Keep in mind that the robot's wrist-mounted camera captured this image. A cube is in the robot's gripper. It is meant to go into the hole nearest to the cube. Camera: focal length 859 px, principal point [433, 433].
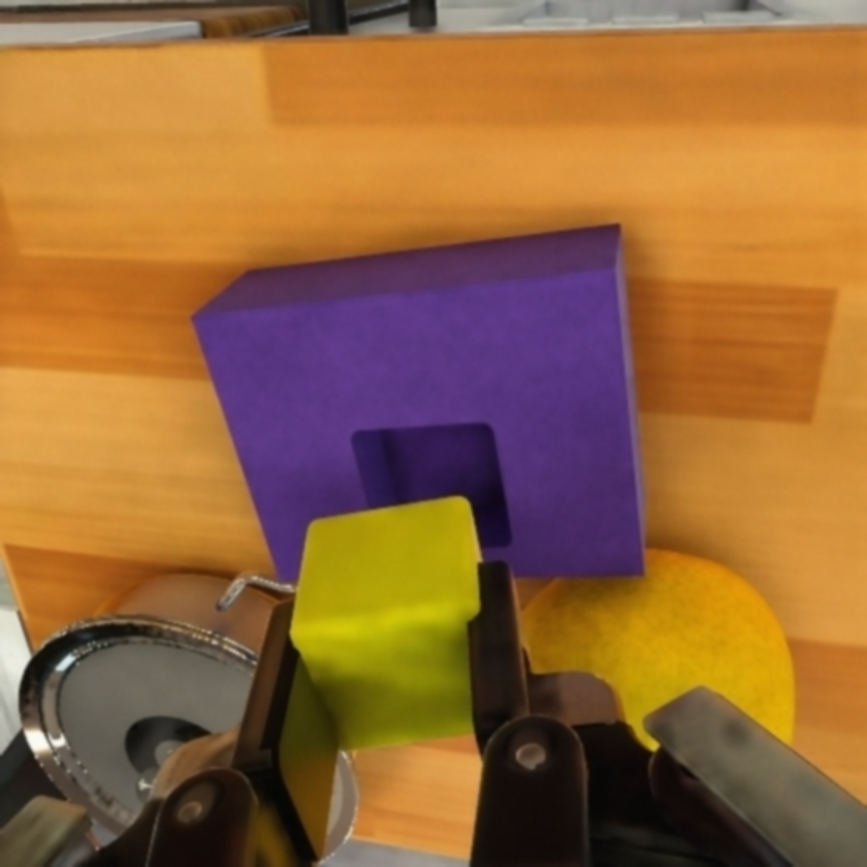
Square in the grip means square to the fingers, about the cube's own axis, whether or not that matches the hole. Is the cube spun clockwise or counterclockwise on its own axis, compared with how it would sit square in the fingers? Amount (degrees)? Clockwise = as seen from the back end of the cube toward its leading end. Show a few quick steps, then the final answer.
Across its leading end, its midline runs from [327, 577] to [480, 552]
Square in the fingers, that would run from [328, 579] to [479, 550]
So it's rolled about 2° clockwise
So: Clockwise, 2°
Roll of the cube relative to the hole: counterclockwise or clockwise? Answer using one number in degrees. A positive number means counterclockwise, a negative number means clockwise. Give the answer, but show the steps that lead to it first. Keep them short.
Across its leading end, its midline runs from [327, 577] to [480, 552]
Matched to the hole, that would run from [327, 577] to [480, 552]
So it's rolled about 0°
So: 0
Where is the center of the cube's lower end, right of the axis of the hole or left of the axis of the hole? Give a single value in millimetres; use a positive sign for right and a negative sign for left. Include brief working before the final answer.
Leading end at [403, 564], hole at [432, 490]
Gap along the axis ≈ 25.0 mm
Pushed straight in, it lands at [432, 491]
Its miss has a component of 1.1 px right
Scale that way ≈ 4.77 px/mm
Offset = 1.1 / 4.77 = 0.2 mm
So: 0.2
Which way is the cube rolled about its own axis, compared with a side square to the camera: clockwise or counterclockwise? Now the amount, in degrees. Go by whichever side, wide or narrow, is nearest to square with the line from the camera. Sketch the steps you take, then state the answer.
Across its leading end, its midline runs from [327, 577] to [480, 552]
Square to the camera, that would run from [325, 563] to [481, 566]
So it's rolled about 13° counterclockwise
So: Counterclockwise, 13°
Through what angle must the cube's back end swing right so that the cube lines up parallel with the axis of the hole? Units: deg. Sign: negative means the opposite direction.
-13
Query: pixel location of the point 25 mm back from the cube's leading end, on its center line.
[401, 666]
